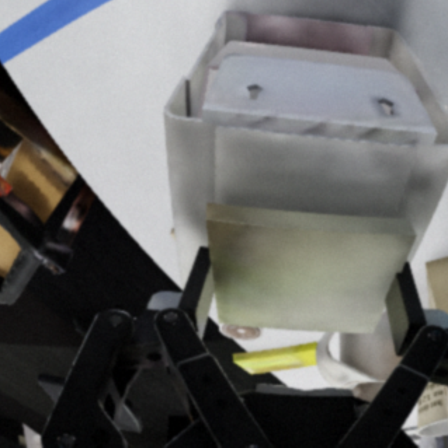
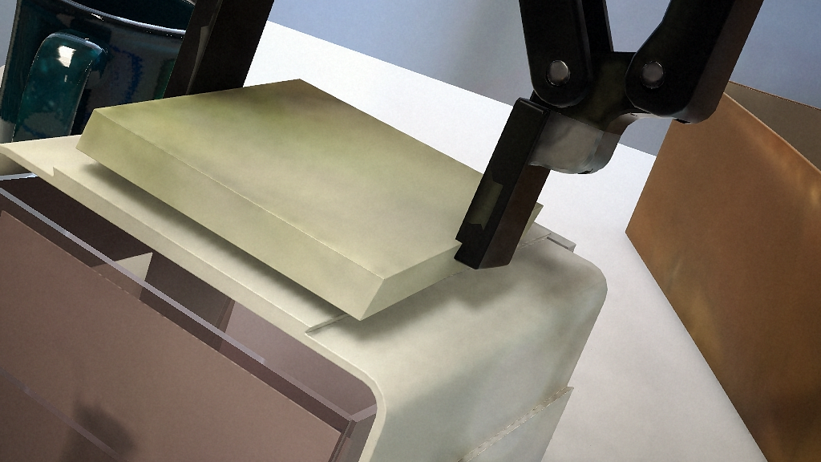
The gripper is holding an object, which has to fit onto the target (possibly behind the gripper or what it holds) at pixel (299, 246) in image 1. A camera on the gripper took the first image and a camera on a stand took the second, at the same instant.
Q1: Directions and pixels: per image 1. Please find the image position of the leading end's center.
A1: [301, 272]
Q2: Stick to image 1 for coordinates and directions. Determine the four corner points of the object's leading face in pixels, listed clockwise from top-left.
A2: [206, 201], [410, 213], [368, 318], [218, 310]
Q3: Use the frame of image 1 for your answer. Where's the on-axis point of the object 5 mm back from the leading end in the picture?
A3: [301, 281]
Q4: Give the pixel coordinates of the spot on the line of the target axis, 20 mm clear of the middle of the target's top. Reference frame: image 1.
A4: [298, 284]
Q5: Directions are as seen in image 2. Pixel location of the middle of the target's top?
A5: [332, 202]
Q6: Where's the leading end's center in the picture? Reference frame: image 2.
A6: [315, 196]
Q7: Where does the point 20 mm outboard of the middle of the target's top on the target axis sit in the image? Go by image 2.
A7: [357, 127]
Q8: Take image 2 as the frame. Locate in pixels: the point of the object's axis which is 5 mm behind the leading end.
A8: [321, 177]
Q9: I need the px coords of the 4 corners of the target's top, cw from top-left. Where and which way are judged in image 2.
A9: [50, 163], [345, 120], [553, 232], [311, 328]
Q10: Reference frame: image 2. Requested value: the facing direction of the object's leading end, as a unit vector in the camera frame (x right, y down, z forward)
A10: [-0.31, 0.87, 0.37]
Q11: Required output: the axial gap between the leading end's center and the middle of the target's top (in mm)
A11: 4.6
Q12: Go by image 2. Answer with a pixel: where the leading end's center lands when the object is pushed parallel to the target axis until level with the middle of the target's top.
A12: [309, 214]
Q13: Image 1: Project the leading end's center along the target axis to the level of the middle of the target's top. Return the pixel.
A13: [301, 264]
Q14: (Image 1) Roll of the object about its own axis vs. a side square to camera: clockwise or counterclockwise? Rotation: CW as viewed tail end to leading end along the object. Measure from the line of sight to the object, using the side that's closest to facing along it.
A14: Clockwise
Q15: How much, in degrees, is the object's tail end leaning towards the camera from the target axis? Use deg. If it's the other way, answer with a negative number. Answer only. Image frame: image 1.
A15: -1
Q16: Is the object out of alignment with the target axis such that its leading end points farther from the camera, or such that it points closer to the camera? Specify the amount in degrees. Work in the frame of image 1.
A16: 1° closer
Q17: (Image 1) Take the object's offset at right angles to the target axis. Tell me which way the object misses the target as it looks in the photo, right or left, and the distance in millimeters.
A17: Right, 0.9 millimeters
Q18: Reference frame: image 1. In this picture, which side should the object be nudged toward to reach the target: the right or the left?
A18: It should be nudged toward the left.
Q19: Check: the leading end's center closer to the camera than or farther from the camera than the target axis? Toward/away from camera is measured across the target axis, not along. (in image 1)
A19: Farther
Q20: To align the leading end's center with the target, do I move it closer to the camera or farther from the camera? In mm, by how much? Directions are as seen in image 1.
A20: 13.0 mm closer
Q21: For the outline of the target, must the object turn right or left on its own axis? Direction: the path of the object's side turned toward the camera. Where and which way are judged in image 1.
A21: Right
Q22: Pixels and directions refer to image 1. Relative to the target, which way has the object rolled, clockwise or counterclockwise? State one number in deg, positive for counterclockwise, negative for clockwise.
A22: 2
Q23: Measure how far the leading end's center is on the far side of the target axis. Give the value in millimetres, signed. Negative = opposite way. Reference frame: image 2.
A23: -12.4
